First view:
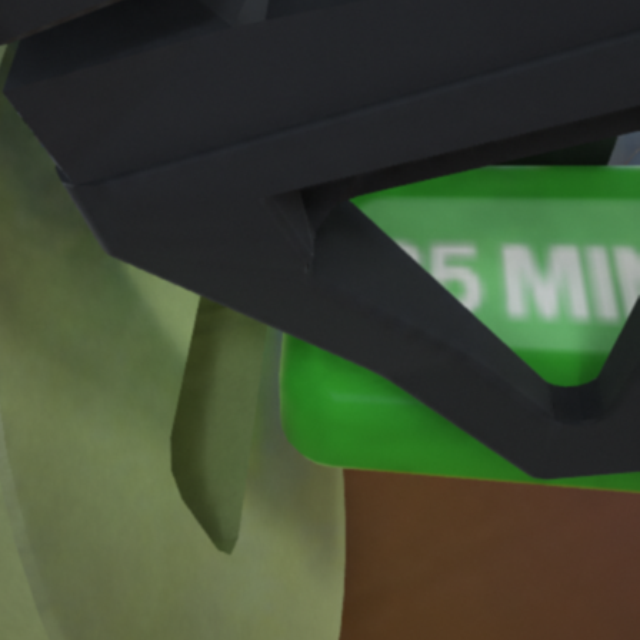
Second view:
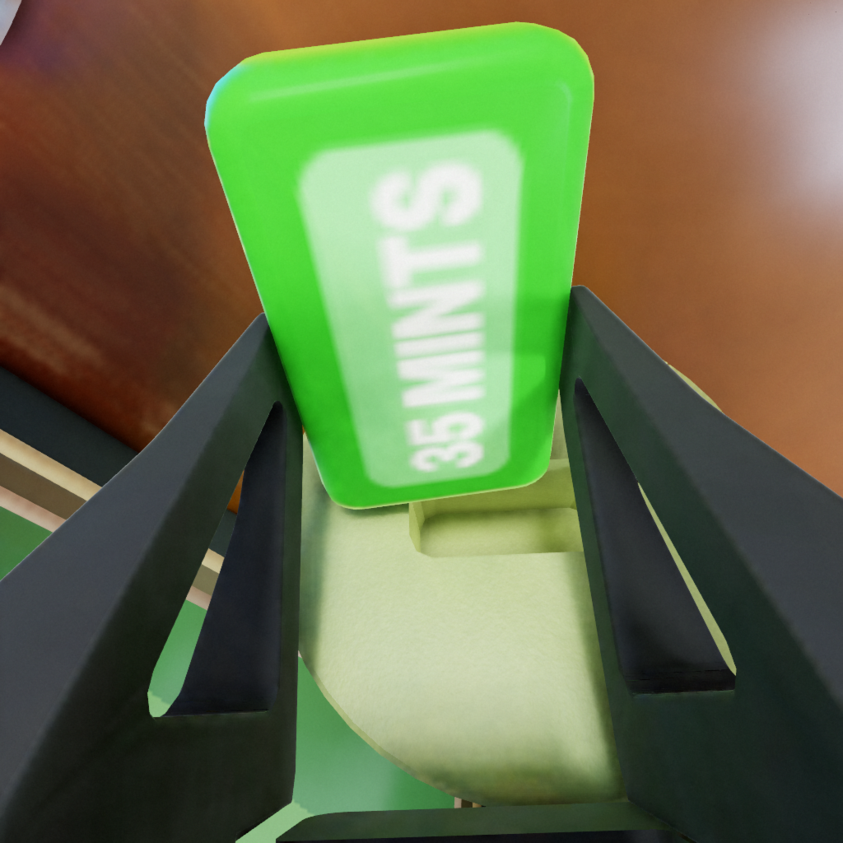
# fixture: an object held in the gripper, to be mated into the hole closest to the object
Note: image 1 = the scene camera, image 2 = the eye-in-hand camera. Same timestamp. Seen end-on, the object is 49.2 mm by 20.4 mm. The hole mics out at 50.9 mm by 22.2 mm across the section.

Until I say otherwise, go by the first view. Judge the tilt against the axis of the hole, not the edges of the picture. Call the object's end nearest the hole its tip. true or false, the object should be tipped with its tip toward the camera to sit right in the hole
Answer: false
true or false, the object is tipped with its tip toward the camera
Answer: true
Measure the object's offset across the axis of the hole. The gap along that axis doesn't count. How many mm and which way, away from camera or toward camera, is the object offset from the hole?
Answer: 18.3 mm away from the camera.
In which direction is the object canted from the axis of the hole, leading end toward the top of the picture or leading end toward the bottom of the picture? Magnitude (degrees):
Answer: 13.2° up
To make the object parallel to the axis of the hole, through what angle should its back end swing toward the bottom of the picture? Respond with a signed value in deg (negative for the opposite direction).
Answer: -13.2
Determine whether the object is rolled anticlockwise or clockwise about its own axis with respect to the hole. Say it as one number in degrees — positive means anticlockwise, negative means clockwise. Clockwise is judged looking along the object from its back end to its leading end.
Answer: 5.8
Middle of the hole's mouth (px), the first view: (226,370)
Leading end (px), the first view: (287,306)
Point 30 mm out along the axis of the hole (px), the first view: (449,334)
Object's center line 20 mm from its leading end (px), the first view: (422,312)
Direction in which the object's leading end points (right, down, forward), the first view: [-0.97, -0.05, 0.26]
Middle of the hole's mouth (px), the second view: (518,505)
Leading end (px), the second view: (436,473)
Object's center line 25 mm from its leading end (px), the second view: (427,388)
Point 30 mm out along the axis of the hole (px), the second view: (535,450)
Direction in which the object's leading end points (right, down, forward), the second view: [0.09, 0.74, 0.67]
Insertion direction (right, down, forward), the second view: [0.07, 0.48, 0.88]
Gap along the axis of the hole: 4.9 mm
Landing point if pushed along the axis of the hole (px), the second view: (437,481)
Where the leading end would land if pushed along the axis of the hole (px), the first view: (257,312)
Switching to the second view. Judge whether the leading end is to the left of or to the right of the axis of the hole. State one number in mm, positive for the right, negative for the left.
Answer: -19.4
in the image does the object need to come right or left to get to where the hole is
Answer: right
